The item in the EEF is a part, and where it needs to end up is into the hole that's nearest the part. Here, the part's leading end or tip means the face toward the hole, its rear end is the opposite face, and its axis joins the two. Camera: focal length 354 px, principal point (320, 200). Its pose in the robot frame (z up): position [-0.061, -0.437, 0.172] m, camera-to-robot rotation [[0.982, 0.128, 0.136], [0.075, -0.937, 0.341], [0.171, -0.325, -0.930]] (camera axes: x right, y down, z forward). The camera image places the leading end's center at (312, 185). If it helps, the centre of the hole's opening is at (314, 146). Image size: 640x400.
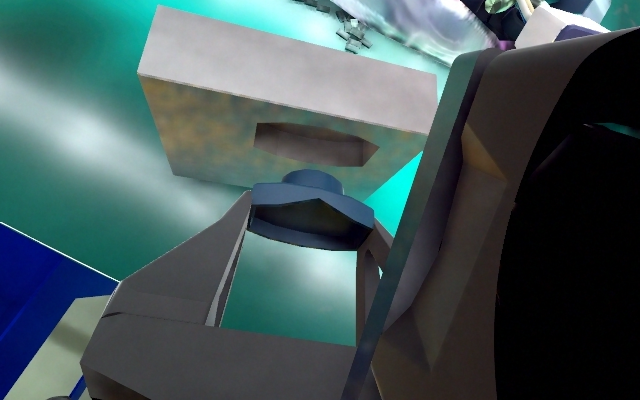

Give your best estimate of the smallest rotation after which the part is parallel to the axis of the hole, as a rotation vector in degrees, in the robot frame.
[16, 0, 2]
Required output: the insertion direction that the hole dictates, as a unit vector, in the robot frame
[0.00, 1.00, 0.00]
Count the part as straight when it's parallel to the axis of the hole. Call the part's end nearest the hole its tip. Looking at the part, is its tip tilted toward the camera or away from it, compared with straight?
away
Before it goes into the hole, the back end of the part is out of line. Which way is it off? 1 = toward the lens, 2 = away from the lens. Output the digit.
1
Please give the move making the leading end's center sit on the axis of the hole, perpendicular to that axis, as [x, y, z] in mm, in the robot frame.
[-0.8, 0.0, 2.4]
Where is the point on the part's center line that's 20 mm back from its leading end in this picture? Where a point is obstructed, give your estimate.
(308, 222)
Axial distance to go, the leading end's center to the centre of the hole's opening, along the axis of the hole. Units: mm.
17.9 mm
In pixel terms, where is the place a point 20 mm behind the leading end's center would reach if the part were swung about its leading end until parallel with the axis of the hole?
(308, 227)
